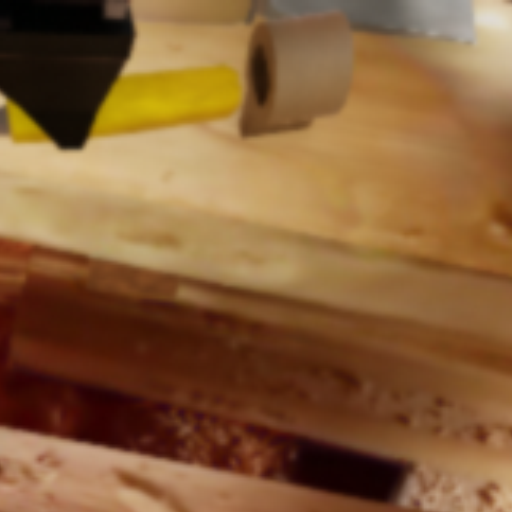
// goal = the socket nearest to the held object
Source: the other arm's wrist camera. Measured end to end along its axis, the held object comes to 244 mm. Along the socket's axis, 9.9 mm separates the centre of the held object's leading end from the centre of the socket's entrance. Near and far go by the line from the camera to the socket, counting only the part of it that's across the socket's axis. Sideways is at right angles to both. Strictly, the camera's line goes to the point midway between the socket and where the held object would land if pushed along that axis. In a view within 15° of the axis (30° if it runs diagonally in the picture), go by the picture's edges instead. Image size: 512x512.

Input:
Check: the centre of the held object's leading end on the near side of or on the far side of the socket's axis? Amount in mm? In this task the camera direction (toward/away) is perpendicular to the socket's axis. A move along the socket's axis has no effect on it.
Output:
Unclear from this view: somewhere between 9.0 mm to the near side and 10.0 mm to the far side. I'd look again from closer, or from another side.
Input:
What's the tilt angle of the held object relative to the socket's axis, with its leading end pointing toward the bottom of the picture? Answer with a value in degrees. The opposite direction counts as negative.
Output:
1
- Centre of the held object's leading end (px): (237, 90)
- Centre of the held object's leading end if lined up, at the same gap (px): (240, 78)
